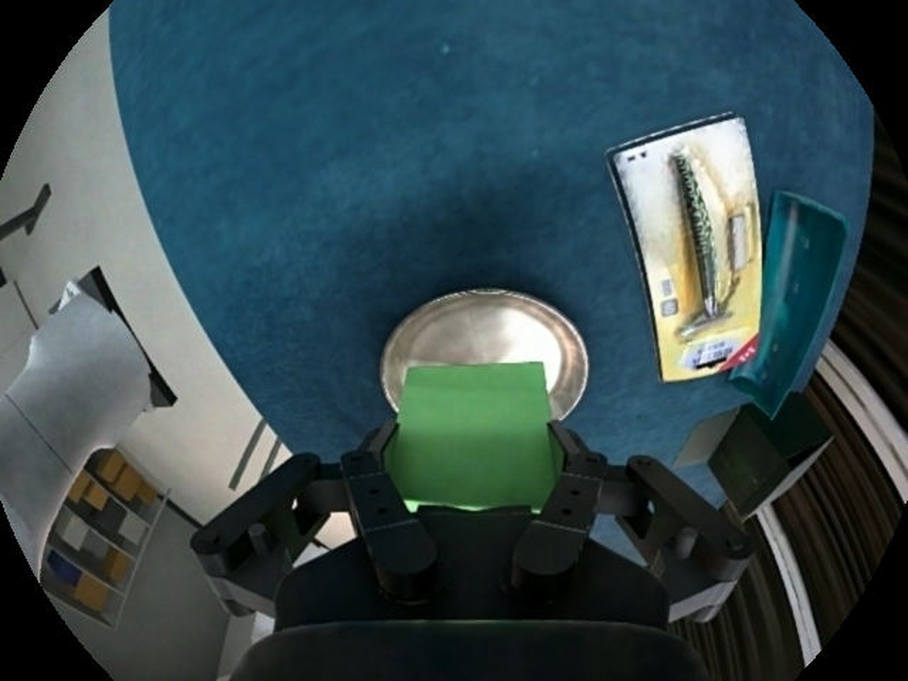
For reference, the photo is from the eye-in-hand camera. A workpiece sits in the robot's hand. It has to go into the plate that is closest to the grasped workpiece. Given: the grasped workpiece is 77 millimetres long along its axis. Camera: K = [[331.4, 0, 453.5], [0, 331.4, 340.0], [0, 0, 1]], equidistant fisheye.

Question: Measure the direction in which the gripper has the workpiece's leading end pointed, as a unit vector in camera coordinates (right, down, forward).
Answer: [0.01, -0.63, 0.77]

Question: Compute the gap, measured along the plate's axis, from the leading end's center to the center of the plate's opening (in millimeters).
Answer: 26.8 mm

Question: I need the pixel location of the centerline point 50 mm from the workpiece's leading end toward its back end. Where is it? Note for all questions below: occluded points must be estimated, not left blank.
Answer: (478,480)

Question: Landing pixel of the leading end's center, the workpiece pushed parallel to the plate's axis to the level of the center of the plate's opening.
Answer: (474,370)

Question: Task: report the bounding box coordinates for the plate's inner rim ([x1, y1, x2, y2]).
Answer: [384, 296, 582, 444]

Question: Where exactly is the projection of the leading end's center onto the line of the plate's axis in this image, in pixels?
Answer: (486,415)

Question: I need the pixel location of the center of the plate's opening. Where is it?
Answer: (484,384)

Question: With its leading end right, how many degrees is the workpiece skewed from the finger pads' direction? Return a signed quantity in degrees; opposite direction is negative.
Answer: -2

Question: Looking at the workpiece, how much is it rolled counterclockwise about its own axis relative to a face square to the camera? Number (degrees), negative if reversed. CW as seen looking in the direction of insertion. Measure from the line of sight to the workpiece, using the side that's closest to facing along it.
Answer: -1

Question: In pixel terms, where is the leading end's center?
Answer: (475,401)

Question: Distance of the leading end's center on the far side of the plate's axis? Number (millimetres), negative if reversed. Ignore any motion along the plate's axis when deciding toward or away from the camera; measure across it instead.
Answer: -12.6

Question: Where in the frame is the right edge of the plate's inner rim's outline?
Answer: (582,378)

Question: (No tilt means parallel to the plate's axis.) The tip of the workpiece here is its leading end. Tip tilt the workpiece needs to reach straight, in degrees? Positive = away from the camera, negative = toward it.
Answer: +3°
